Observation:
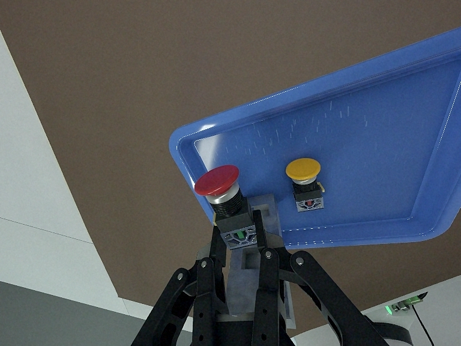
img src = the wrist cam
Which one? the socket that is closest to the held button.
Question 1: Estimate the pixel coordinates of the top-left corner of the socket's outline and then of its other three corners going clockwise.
[242, 248], [272, 245], [274, 268], [241, 269]
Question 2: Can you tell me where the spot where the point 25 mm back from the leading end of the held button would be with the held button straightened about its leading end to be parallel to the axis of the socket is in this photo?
[237, 221]
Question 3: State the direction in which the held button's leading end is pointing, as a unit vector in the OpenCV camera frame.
[0.37, 0.83, 0.42]
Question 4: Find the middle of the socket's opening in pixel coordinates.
[257, 257]
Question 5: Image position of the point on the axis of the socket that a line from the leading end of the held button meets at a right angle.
[247, 239]
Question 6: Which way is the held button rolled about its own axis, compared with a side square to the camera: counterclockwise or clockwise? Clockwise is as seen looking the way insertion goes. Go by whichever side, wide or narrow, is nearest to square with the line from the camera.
Clockwise
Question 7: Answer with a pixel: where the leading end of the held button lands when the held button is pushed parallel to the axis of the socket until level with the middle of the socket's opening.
[255, 255]
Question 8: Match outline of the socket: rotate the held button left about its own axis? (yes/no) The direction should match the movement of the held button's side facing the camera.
Yes
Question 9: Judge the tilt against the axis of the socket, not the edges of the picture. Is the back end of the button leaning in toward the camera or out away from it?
away
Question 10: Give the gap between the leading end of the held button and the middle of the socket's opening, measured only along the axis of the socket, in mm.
33 mm
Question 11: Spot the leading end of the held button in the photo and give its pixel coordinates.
[246, 237]
